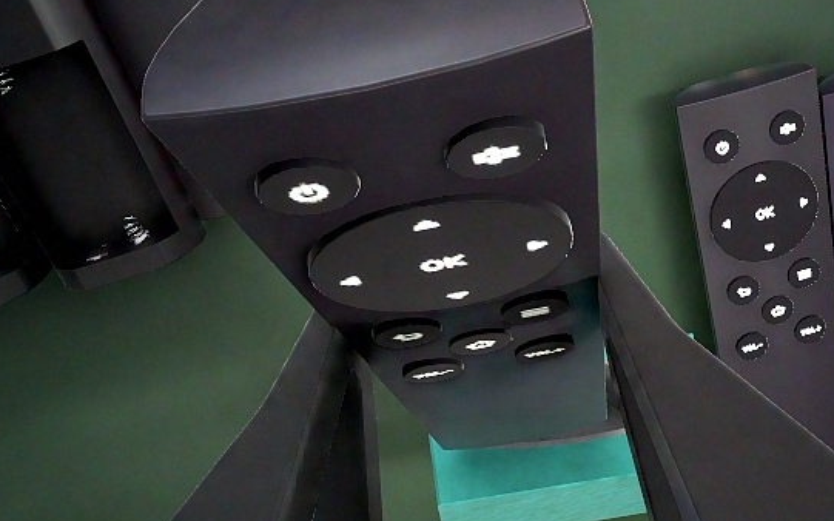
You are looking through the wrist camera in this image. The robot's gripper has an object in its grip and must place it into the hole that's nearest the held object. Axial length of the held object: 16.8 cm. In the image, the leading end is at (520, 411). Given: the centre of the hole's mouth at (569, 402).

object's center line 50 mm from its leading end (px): (498, 358)
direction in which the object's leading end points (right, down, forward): [0.11, 0.36, 0.93]
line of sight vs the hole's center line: 21 degrees
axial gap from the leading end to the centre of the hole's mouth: 12.4 mm
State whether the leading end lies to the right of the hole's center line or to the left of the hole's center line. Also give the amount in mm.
left, 12.6 mm
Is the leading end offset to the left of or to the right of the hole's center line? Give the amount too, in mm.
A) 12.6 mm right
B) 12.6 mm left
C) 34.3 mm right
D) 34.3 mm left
B
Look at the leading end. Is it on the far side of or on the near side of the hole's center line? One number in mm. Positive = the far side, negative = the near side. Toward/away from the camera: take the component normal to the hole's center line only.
-8.7
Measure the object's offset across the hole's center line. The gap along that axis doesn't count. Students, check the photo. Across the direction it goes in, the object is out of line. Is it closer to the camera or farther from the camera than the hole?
Closer
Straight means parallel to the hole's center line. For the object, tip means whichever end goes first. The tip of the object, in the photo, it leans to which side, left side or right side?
right
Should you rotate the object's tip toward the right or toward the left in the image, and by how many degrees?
Toward the left, 5°
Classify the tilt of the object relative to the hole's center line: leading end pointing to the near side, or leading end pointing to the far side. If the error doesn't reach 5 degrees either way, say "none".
far side
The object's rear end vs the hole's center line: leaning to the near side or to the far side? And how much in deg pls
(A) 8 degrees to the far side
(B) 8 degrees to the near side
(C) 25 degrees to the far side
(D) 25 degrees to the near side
B
